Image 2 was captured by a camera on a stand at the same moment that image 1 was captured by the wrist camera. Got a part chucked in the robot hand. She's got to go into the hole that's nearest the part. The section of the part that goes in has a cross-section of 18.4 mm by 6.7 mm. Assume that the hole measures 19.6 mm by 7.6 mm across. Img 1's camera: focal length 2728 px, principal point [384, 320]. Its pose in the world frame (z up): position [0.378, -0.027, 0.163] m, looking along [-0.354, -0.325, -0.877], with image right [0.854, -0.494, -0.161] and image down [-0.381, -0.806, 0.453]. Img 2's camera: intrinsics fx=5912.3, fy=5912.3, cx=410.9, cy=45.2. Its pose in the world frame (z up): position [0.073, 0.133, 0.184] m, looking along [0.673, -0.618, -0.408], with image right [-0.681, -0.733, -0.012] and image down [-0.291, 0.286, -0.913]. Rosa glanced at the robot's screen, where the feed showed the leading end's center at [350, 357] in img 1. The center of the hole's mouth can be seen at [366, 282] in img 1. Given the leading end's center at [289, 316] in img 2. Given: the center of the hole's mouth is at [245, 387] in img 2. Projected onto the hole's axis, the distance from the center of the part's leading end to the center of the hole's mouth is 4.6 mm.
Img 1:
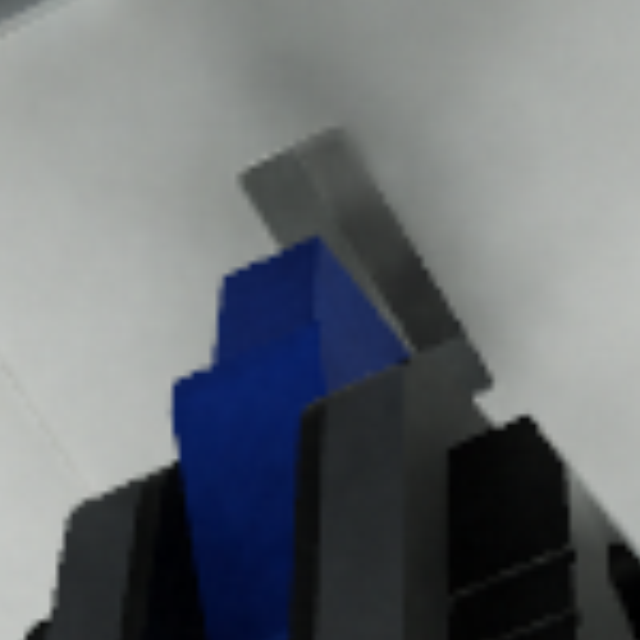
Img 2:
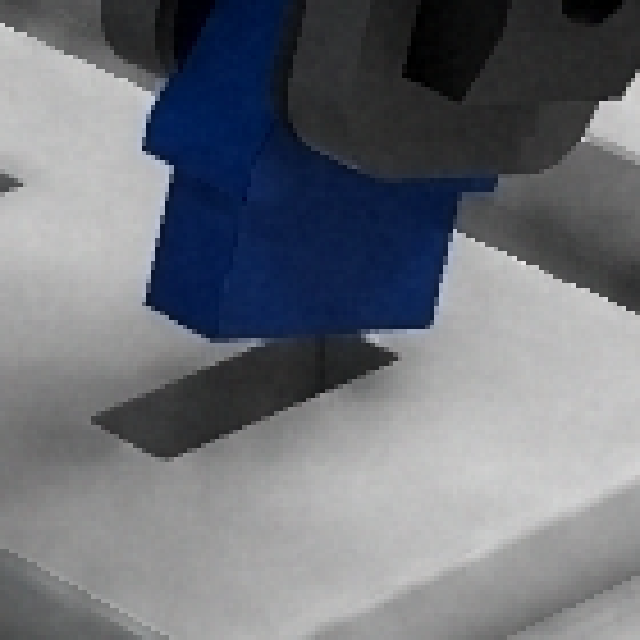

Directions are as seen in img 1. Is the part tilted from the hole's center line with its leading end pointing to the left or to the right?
Left
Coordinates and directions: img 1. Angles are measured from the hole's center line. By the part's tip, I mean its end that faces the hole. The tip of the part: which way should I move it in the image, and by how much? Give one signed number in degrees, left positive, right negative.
-12°
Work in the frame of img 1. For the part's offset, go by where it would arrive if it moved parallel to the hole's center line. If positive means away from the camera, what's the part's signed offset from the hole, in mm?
+2.8 mm
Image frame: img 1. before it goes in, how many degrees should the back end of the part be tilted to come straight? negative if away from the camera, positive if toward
+12°
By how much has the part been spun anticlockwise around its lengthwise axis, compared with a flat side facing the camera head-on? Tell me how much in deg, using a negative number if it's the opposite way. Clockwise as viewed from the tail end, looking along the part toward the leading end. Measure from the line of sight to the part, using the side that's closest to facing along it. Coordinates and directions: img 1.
33
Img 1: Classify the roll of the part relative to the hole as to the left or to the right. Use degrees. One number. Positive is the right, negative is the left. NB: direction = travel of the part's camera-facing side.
1
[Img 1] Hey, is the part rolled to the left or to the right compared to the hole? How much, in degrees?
Right, 1°
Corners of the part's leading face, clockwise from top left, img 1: [220, 277], [318, 234], [474, 434], [380, 471]
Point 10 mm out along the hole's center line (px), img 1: [337, 358]
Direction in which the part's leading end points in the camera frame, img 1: [0.03, -0.67, 0.74]
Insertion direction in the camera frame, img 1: [0.16, -0.45, 0.88]
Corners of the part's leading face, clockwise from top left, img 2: [142, 304], [361, 291], [432, 328], [213, 342]
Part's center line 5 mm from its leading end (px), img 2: [305, 239]
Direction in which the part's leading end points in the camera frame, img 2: [-0.21, 0.95, 0.23]
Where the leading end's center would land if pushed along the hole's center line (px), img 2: [290, 383]
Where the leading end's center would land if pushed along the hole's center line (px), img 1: [363, 323]
